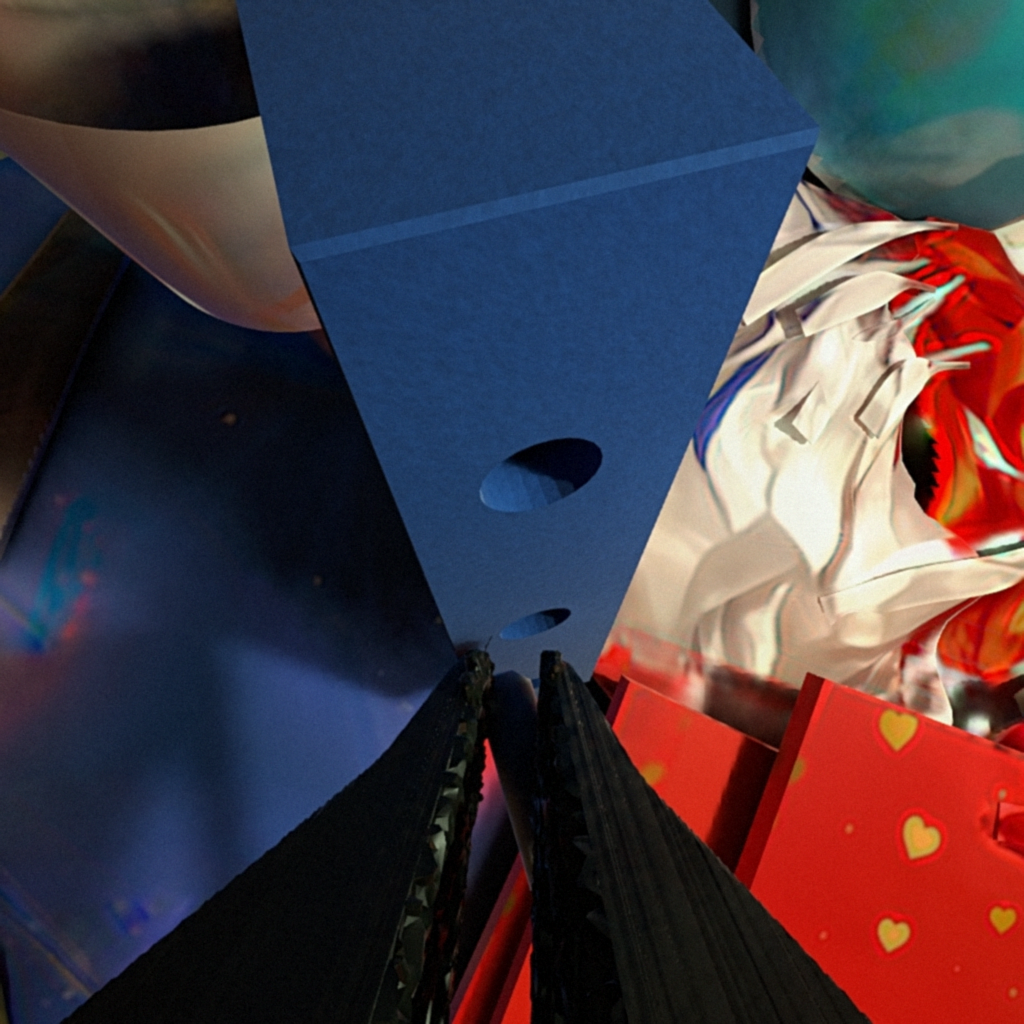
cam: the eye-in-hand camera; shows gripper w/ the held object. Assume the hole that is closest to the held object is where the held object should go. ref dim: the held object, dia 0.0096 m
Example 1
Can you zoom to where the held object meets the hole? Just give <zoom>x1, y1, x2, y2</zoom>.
<zoom>350, 550, 610, 810</zoom>
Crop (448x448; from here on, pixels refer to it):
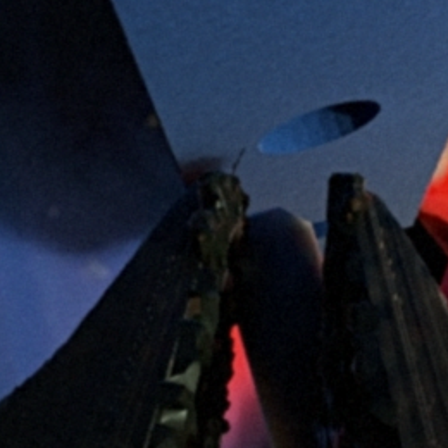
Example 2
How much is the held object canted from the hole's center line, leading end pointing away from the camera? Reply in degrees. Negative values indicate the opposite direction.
-17
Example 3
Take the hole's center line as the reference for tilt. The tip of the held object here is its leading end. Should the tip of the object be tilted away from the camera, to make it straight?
Yes
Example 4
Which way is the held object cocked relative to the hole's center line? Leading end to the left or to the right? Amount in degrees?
1° right
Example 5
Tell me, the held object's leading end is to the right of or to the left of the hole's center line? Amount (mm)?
9 mm left
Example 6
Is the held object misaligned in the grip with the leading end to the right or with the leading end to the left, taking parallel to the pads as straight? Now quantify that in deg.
22° left
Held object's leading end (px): (256, 214)
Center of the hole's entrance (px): (319, 128)
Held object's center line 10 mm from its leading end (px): (286, 317)
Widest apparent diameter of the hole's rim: 130 px
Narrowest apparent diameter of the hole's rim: 36 px
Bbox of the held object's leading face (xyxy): [218, 202, 295, 227]
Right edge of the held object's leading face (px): (295, 202)
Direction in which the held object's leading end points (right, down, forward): [-0.29, -0.94, 0.15]
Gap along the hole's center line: 6 mm
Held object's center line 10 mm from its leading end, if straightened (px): (287, 317)
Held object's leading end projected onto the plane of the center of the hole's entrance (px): (238, 152)
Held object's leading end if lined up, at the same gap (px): (340, 188)
